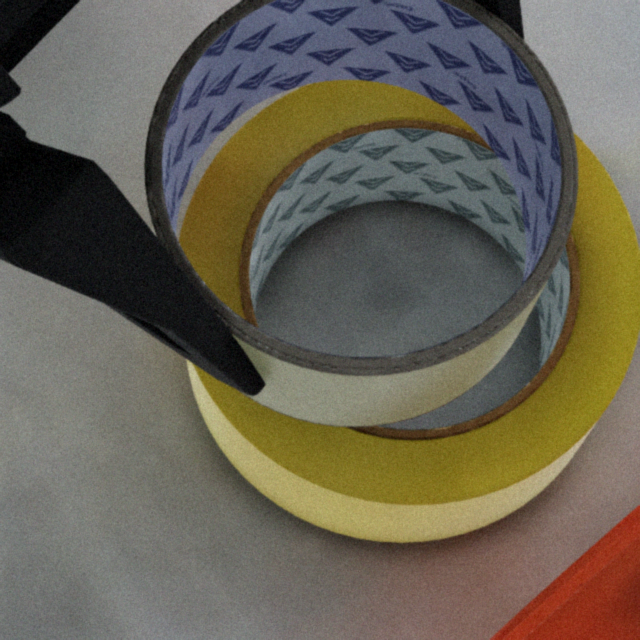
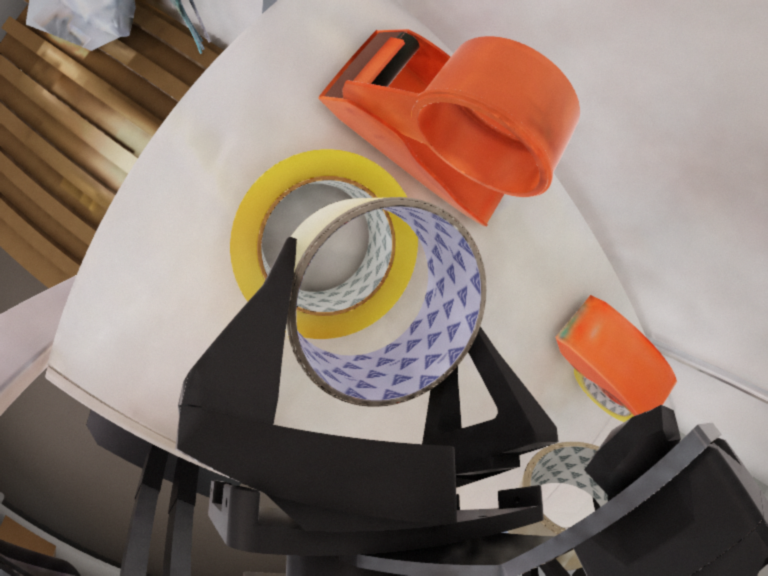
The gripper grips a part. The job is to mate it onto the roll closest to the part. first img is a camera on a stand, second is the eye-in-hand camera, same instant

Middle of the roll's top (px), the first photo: [409, 273]
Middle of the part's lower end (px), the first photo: [351, 241]
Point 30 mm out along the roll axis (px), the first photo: [419, 226]
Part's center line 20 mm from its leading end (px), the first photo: [355, 209]
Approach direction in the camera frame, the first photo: [-0.02, 0.32, 0.95]
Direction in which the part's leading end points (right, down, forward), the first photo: [-0.03, 0.28, 0.96]
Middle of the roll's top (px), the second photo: [329, 248]
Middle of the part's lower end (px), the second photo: [360, 283]
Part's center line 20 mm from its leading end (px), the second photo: [374, 293]
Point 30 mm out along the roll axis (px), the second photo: [341, 257]
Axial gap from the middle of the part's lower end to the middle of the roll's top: 33 mm
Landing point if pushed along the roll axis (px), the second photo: [344, 270]
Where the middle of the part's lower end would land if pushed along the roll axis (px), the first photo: [345, 291]
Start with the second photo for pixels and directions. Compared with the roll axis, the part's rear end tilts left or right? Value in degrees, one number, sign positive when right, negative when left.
2
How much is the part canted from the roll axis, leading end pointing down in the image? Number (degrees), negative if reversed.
1
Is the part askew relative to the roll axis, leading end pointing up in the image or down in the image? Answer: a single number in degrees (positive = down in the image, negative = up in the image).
1
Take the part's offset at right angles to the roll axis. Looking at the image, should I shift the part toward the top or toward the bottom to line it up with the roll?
Shift it toward the top of the image.
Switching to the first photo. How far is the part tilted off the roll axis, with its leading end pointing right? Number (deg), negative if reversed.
-1
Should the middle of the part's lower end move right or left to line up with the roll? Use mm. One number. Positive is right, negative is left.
14
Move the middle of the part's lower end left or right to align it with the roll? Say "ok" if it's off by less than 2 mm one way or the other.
Right
